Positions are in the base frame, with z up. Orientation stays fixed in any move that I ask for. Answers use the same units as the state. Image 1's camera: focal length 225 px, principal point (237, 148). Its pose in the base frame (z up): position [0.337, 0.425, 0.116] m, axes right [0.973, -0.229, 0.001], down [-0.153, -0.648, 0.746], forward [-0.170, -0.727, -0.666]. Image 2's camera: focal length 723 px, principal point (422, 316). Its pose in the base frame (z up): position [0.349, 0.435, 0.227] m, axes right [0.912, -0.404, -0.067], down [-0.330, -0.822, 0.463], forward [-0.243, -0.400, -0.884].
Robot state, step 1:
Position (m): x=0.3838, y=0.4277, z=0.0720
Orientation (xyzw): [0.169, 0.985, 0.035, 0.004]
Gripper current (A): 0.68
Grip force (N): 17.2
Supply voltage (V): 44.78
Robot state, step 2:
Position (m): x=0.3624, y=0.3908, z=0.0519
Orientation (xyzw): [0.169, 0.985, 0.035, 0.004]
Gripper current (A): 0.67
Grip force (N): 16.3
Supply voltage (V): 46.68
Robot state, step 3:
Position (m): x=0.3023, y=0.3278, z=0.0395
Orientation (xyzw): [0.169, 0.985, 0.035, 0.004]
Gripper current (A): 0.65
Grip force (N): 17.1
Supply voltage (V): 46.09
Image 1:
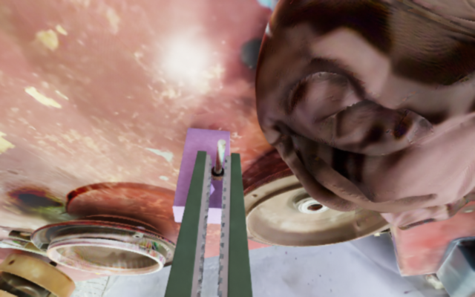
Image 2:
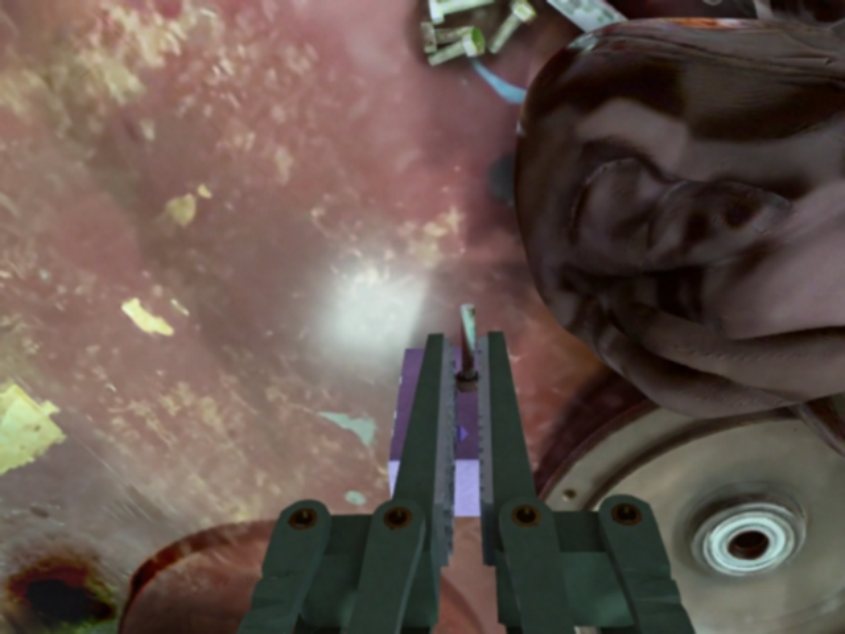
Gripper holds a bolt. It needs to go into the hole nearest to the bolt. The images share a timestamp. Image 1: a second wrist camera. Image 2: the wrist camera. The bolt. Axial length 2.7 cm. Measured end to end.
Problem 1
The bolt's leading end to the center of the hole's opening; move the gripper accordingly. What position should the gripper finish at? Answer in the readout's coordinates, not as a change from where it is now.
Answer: x=0.2902, y=0.3117, z=0.0374
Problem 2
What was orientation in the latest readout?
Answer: [0.169, 0.985, 0.035, 0.004]
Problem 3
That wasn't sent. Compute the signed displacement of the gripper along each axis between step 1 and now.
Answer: x=-0.0815, y=-0.0999, z=-0.0325
